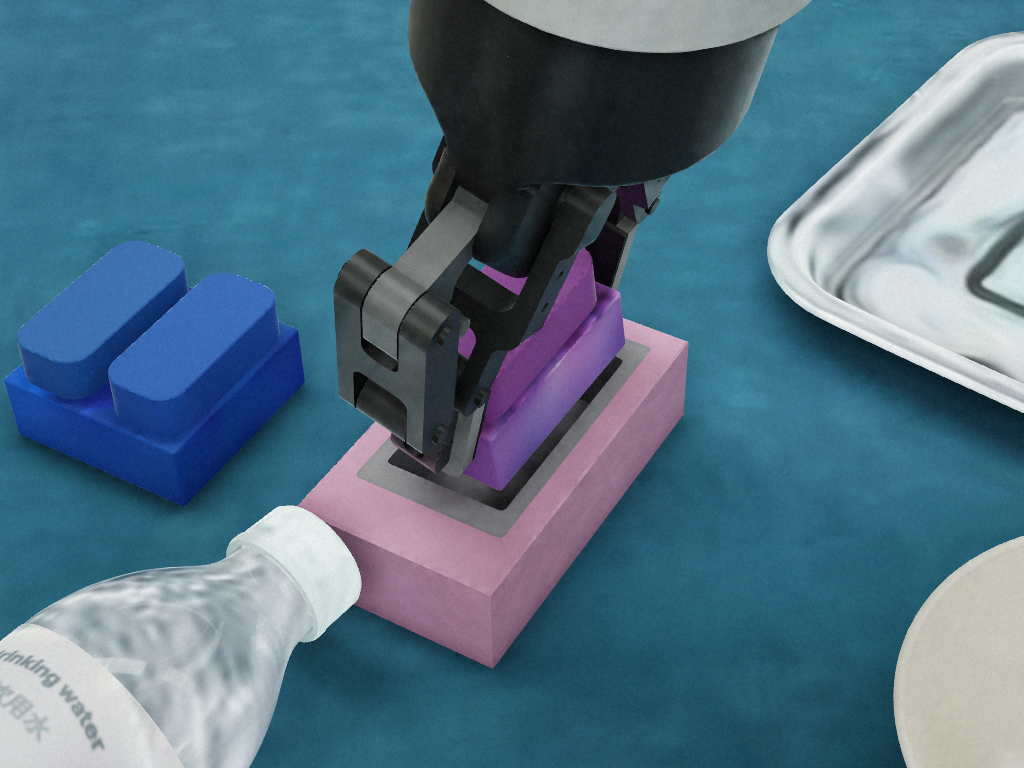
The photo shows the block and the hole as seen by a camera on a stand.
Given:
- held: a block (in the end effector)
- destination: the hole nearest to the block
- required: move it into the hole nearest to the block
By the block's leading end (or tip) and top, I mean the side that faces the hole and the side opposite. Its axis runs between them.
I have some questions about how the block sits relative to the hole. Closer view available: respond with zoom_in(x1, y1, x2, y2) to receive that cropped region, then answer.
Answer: zoom_in(340, 260, 780, 700)
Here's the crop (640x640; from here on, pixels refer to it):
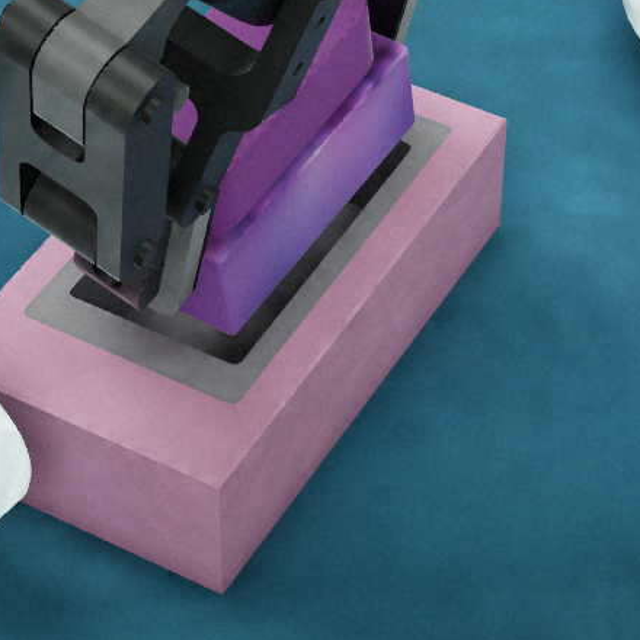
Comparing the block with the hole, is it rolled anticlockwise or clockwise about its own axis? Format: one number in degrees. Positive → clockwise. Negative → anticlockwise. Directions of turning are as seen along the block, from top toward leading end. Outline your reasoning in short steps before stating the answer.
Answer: Across its leading end, its midline runs from (196,168) to (329,228)
Matched to the hole, that would run from (192,172) to (333,223)
So it's rolled about 5° clockwise
Answer: +5
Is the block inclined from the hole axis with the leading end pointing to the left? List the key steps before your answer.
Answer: Leading end at (262,197)
10 mm back along its center line: (256,161)
If it were straight, that would be at (261,158)
The difference has a component of 5.3 px to the left
At about 5.4 px/mm, that's 5.3 / 5.4 = 1.0 mm
Its top leans asin(1.0 / 10) = 6° that way, so its leading end points to the right
Answer: no
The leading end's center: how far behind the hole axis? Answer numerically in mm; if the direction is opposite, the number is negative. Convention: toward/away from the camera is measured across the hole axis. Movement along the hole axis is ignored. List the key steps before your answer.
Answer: Leading end at (262,197), hole at (246,218)
Gap along the axis ≈ 4.8 mm
Pushed straight in, it lands at (262,216)
Its miss has a component of 1.4 px away from the viewer
Scale that way ≈ 3.65 px/mm
Offset = 1.4 / 3.65 = 0.4 mm
Answer: +0.4
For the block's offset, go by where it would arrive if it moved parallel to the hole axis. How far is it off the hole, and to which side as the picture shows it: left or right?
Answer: 3.0 mm to the right
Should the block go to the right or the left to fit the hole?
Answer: It should go to the left.
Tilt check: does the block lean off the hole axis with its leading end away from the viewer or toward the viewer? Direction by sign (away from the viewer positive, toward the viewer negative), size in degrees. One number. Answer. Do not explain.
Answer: +4
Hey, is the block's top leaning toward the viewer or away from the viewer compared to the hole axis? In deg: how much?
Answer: 4° toward
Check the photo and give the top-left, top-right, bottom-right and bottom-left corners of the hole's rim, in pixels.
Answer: (253,85), (415,146), (237,366), (66,294)
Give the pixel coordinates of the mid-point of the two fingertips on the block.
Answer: (242,150)
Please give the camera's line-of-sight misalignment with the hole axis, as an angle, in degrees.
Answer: 46
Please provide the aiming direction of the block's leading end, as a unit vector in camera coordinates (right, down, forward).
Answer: [0.11, 0.68, 0.73]
